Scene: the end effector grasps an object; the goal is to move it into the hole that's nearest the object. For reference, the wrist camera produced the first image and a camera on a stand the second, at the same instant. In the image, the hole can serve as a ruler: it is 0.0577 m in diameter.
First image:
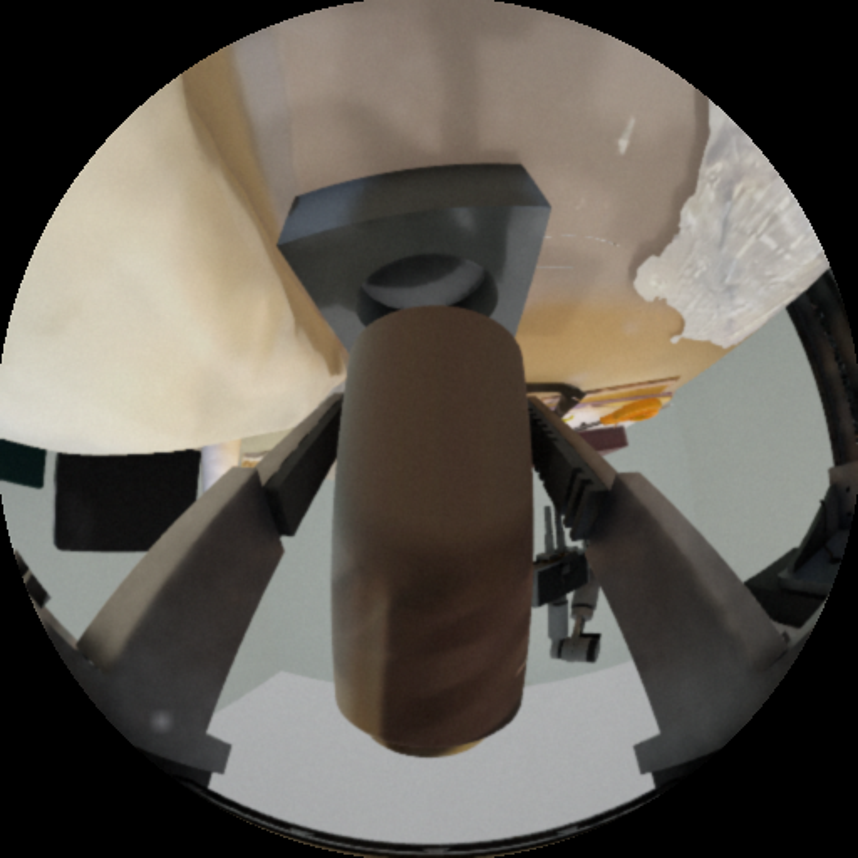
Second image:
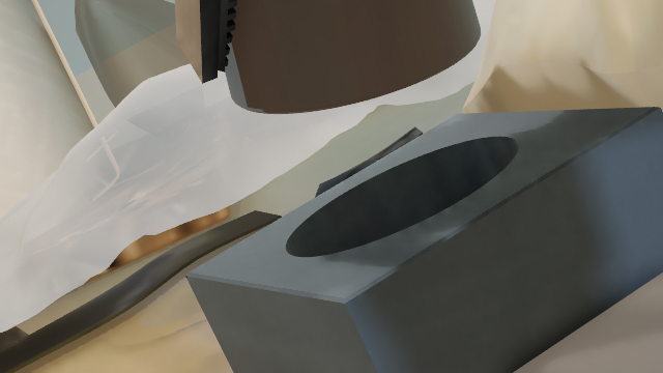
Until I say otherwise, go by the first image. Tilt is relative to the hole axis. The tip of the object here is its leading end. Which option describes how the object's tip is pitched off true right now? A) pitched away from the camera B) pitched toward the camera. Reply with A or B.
A
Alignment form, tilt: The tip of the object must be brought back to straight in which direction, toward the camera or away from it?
The tip must be brought back 10° toward the camera.
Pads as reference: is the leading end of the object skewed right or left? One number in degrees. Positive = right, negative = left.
0
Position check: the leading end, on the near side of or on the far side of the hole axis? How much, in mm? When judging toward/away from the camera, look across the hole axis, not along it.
near side, 9 mm
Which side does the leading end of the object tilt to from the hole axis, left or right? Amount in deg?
right, 6°
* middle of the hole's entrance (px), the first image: [427, 306]
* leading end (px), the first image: [435, 366]
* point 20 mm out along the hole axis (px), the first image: [432, 348]
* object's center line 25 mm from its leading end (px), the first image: [434, 436]
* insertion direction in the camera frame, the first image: [-0.09, -0.96, 0.26]
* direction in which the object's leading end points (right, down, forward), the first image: [0.02, -0.91, 0.41]
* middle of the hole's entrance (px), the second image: [401, 195]
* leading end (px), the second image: [356, 67]
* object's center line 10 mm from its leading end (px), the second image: [345, 24]
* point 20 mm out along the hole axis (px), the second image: [364, 116]
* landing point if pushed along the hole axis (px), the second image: [417, 197]
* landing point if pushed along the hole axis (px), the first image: [427, 292]
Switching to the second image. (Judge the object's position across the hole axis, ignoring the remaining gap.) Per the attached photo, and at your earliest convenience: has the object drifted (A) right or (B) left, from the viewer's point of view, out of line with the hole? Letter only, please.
A
